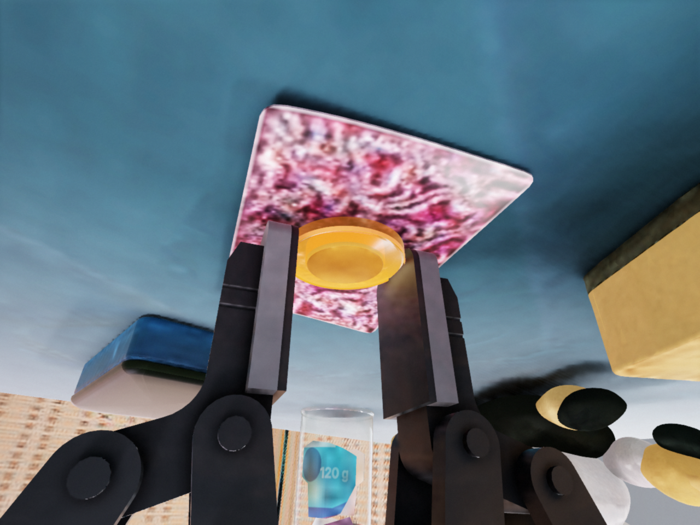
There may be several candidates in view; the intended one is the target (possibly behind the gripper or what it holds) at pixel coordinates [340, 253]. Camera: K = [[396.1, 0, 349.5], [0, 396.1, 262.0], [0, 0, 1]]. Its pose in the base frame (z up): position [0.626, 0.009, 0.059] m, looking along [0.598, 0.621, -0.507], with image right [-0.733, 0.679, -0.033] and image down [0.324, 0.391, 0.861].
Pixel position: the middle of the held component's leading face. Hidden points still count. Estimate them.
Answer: (345, 248)
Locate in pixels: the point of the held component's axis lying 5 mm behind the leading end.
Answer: (345, 265)
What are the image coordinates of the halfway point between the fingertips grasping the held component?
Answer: (342, 278)
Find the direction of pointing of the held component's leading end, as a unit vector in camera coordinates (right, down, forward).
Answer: [0.00, -0.87, 0.49]
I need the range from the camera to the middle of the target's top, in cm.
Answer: 10.9 cm
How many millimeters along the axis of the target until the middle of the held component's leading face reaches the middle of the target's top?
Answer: 3.4 mm
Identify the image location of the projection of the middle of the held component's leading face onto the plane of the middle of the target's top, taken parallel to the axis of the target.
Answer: (345, 236)
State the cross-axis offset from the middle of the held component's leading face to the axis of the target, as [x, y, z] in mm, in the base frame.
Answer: [6.9, 5.0, 0.0]
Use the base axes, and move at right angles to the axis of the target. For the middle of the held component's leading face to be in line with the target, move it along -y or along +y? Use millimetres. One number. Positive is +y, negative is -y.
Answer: +5.0
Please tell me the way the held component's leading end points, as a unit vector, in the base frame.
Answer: [0.01, -0.04, -1.00]
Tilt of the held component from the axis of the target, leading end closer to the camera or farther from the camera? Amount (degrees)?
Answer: 1° closer
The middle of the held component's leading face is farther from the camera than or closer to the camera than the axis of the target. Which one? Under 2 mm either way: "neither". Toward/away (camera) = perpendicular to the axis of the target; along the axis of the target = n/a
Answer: Closer
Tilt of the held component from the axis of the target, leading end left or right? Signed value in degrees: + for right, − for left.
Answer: -2
